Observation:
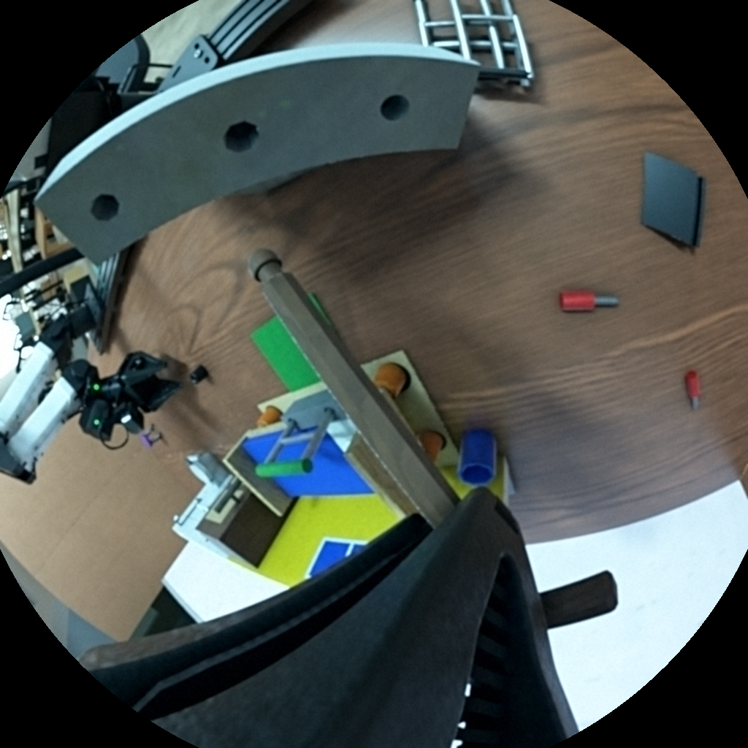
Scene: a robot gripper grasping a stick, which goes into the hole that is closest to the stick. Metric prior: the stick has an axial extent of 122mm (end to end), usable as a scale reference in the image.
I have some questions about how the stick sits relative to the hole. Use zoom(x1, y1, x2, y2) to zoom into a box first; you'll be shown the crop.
zoom(90, 30, 390, 330)
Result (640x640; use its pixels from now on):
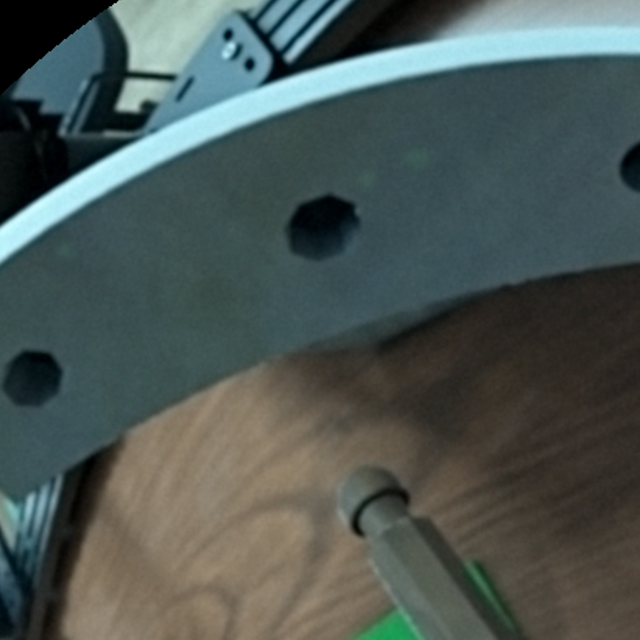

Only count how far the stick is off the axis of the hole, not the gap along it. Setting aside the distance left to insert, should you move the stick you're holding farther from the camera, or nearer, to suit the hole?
Nearer

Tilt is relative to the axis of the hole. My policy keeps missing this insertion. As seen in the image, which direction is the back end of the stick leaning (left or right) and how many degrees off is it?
Right, 15 degrees

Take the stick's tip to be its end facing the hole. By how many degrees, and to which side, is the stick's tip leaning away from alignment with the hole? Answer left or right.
15 degrees, left

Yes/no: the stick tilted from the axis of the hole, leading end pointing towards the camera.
Yes

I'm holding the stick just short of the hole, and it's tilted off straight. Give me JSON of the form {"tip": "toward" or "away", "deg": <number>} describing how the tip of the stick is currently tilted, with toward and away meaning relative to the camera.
{"tip": "toward", "deg": 2}

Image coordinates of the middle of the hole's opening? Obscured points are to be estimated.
[322, 228]

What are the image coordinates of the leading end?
[359, 482]

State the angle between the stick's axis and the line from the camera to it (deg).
49°

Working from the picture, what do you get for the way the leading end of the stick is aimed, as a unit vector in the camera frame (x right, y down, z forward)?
[-0.60, -0.79, 0.14]

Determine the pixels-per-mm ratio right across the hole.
5.4

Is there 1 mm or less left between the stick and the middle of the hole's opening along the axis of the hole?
No

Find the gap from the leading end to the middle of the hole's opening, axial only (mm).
66 mm

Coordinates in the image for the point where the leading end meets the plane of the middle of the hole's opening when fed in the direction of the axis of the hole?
[317, 259]

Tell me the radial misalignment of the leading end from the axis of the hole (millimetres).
7 mm
